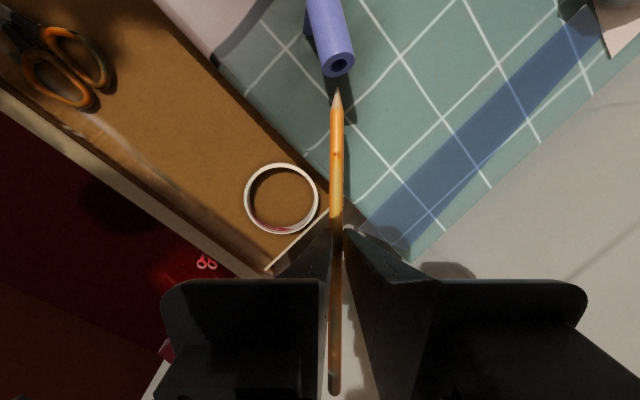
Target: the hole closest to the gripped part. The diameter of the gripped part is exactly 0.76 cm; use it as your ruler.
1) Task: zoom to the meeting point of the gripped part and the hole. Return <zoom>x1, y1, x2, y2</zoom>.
<zoom>290, 40, 390, 140</zoom>
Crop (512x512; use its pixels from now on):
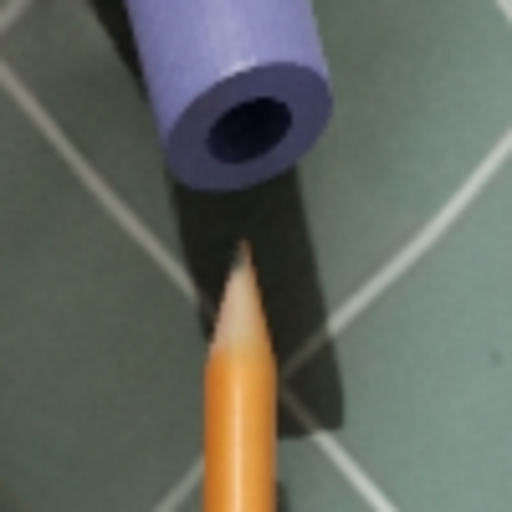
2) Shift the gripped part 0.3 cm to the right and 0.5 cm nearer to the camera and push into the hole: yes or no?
No. Tilt the gripped part's back end 14° to the right, pivoting on its leading end. Then make that move, and guide it straight in.
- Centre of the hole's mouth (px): (248, 132)
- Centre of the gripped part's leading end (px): (242, 236)
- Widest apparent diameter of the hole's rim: 92 px
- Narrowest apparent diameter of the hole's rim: 56 px
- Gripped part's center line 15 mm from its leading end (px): (240, 379)
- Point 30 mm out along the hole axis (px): (321, 416)
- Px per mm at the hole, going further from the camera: 6.5
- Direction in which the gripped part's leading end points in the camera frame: [0.01, -1.00, -0.01]
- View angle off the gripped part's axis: 61°
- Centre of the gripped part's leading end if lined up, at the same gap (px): (265, 197)
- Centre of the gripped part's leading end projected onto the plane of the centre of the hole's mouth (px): (226, 174)
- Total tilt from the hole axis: 14°
